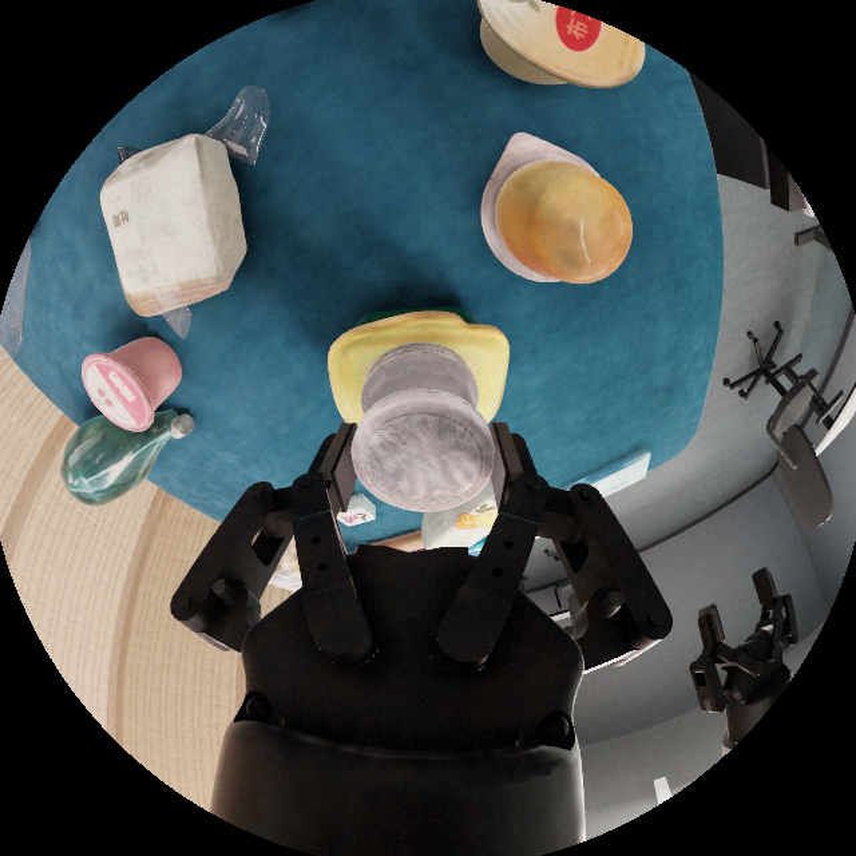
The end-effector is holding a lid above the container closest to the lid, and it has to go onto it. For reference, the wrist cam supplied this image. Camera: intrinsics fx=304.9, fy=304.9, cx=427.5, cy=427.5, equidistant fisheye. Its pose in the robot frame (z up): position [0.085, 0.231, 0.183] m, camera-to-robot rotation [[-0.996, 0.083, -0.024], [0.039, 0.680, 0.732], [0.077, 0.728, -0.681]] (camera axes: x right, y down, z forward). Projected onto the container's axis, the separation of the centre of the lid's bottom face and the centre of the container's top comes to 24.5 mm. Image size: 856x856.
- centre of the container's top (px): [421, 414]
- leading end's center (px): [423, 450]
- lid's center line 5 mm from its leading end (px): [423, 457]
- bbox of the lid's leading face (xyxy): [355, 388, 492, 498]
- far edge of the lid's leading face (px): [426, 499]
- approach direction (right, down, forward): [-0.08, -0.73, 0.68]
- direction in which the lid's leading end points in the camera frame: [0.03, -0.54, 0.84]
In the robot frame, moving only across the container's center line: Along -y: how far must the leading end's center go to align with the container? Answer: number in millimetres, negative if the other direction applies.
-0.9
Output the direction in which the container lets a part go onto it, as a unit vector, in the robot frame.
[0.00, 0.00, -1.00]
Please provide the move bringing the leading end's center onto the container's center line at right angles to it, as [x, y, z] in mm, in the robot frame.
[-0.6, 0.9, 0.0]
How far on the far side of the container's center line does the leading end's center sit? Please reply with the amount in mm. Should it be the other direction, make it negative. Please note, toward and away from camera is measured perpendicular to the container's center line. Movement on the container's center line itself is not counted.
-0.9
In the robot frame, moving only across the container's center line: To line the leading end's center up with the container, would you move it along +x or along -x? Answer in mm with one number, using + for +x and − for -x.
-0.6
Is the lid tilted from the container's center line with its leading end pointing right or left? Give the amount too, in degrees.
right, 5 deg
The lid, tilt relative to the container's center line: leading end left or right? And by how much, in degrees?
right, 5 deg
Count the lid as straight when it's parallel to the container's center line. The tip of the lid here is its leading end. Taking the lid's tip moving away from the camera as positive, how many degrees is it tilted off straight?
14°
